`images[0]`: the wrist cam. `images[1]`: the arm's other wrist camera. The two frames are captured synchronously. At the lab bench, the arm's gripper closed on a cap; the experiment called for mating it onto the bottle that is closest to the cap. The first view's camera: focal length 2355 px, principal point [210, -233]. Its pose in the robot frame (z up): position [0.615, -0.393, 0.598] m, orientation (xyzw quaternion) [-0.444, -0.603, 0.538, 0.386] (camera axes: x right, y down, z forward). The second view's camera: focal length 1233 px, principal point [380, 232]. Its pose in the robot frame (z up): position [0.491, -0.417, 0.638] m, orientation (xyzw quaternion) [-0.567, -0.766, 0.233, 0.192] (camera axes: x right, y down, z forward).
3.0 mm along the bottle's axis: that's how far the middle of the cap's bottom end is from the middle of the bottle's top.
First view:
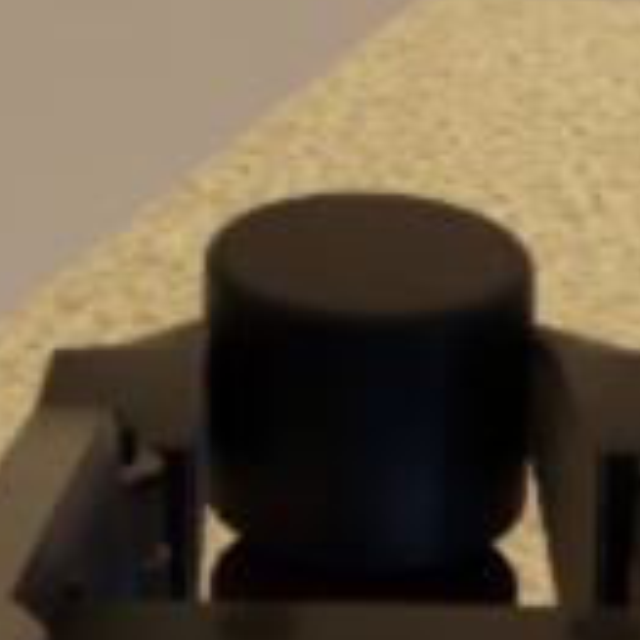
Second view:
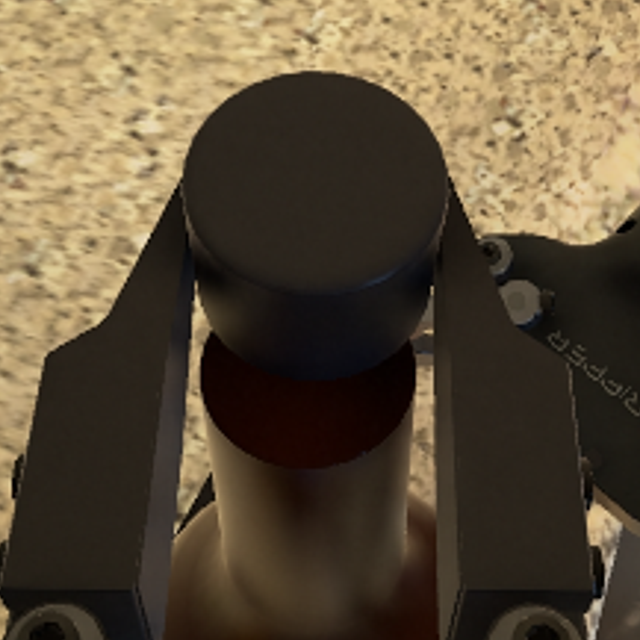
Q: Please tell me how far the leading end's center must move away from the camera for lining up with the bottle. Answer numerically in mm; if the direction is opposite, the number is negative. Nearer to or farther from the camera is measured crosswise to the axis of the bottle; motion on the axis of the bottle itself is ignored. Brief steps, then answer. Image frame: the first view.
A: The first view: leading end at [363, 483], bottle at [363, 572]
The second view: leading end at [315, 272], bottle at [308, 364]
Let g be the gap along the axis, d the offset away from the first view's camera, and s the offset to the right in the first view
s ≈ 0.1 mm
In the first view it looks 8.0 mm out along the axis: 0.9 g + 0.44 d = 8.0
In the second view it looks 12.0 mm out along the axis: 0.49 g + 0.87 d - 0.09 s = 12.0
Solving: g = 3.0 mm, d = 12.1 mm
Final answer: -12.1
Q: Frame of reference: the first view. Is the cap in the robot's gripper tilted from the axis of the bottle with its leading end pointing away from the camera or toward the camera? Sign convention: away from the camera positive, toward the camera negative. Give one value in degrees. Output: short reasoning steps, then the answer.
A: If it were straight, the cap would be seen about 66° from end-on
It's seen about 61° from end-on
Its top leans 66 - 61 = 5° toward the camera, so its leading end points away from the camera
Final answer: +5
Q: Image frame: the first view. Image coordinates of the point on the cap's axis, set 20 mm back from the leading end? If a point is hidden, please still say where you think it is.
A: [368, 288]
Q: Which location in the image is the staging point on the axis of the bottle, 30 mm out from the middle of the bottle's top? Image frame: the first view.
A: [361, 252]
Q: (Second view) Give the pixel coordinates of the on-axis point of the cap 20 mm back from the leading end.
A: [315, 191]
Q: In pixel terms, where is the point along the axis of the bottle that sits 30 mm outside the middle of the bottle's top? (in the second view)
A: [303, 229]
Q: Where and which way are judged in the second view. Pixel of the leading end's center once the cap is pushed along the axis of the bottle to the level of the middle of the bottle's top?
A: [315, 284]
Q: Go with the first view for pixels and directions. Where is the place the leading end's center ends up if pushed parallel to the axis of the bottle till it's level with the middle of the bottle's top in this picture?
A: [363, 513]
